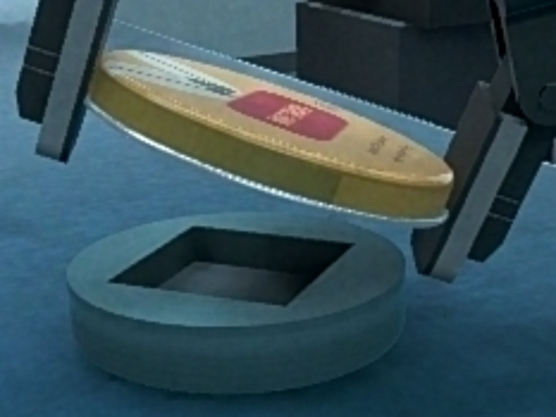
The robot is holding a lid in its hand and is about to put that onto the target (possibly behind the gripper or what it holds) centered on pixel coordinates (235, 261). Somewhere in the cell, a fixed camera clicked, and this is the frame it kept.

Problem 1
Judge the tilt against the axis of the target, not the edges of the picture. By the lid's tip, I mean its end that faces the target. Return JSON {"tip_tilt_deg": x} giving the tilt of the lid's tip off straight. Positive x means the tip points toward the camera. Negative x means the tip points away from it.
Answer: {"tip_tilt_deg": 3}

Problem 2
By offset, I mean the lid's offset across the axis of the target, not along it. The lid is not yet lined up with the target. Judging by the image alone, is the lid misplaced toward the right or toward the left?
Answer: Toward the right

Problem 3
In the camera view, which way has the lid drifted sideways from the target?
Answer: To the right

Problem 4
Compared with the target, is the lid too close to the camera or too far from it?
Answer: Too close

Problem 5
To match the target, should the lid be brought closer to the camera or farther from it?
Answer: Farther

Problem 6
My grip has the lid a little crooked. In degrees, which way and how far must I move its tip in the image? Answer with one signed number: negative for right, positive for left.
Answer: -20°
